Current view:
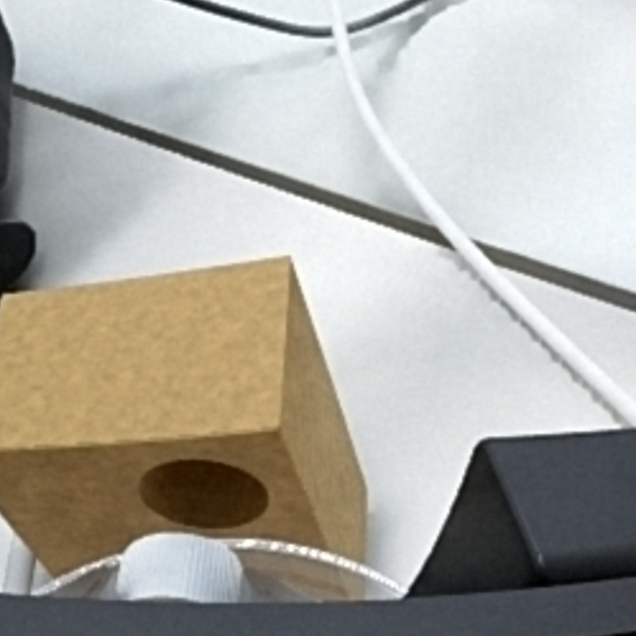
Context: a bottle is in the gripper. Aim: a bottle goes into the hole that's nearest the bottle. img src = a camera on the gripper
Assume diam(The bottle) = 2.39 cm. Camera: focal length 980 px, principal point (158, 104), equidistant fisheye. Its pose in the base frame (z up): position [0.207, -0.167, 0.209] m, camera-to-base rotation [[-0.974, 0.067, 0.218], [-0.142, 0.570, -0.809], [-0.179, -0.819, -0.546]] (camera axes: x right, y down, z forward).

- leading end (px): (182, 565)
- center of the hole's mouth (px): (203, 496)
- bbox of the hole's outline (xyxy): [138, 459, 269, 528]
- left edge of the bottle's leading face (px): (122, 557)
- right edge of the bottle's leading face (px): (242, 572)
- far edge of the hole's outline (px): (198, 527)
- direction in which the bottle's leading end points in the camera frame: [0.12, -0.48, 0.87]
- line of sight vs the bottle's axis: 56°

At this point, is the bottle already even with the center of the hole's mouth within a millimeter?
no
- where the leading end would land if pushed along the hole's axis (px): (198, 458)

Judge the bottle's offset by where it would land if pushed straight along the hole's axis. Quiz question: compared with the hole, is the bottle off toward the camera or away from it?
Toward it

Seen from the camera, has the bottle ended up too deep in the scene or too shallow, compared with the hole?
Too shallow

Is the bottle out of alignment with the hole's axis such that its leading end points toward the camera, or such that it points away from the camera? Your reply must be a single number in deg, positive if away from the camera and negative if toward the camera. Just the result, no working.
6

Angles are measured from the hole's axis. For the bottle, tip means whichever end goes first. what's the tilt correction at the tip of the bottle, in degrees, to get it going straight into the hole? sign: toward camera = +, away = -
+6°

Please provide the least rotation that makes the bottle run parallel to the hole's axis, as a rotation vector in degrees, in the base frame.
[-6, 0, -2]

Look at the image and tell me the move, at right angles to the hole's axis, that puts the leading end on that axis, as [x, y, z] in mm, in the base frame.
[1.0, 0.0, -13.5]

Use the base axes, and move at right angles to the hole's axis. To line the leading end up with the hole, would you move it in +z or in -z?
-z

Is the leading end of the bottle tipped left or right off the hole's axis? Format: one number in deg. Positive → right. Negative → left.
-1
